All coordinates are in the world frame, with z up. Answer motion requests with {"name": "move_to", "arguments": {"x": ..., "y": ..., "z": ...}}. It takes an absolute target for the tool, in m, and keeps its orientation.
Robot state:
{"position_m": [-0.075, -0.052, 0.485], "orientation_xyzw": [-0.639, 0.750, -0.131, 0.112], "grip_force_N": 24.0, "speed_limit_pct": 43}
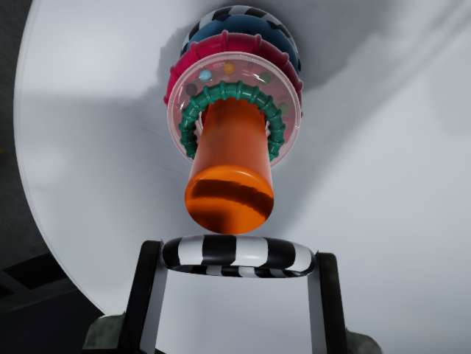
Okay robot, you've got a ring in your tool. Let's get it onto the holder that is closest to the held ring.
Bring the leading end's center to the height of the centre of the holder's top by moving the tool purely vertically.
{"name": "move_to", "arguments": {"x": -0.075, "y": -0.052, "z": 0.465}}
